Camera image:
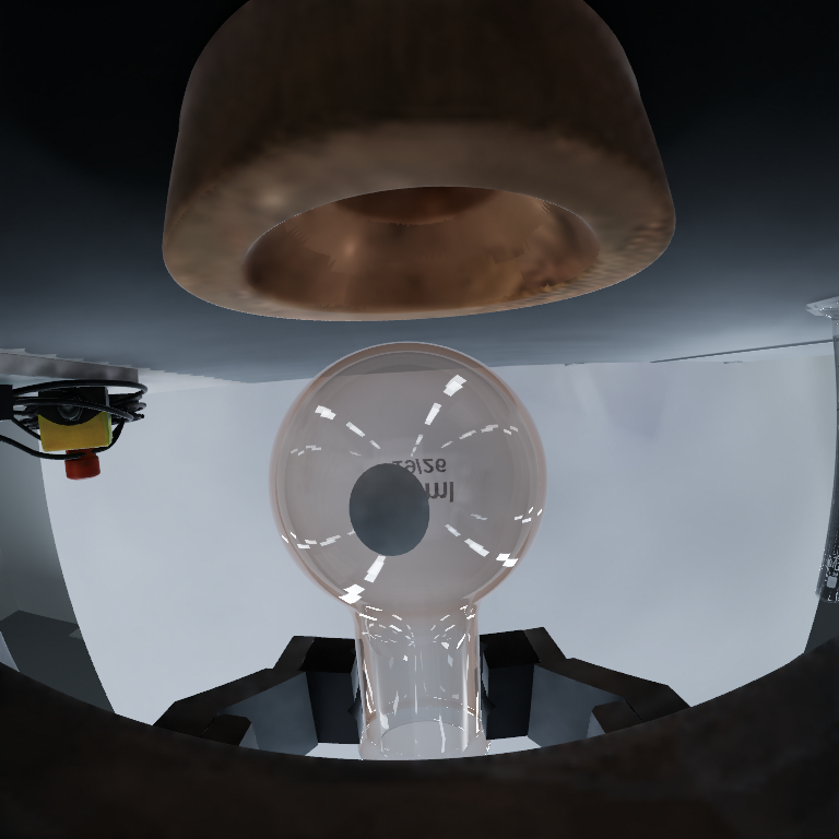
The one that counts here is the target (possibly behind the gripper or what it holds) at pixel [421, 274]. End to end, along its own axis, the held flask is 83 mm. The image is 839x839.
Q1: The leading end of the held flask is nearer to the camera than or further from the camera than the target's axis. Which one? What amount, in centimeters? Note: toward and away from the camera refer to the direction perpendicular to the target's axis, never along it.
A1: Further, 1.41 cm
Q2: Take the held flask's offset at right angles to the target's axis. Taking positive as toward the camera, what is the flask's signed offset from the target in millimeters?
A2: -14.1 mm
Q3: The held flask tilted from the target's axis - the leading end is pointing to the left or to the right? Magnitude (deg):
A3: Right, 1°
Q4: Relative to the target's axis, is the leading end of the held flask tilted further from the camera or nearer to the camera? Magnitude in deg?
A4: Further, 10°
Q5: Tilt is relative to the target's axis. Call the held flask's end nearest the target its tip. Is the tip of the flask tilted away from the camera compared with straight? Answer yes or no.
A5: yes
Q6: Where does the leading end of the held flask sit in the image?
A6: (401, 348)
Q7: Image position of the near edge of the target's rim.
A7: (425, 190)
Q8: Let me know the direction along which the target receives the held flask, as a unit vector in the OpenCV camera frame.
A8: [-0.07, -1.00, -0.05]
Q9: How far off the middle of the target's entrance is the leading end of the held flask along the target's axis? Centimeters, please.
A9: 1.02 cm
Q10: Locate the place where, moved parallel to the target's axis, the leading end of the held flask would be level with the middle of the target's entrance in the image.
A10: (397, 296)
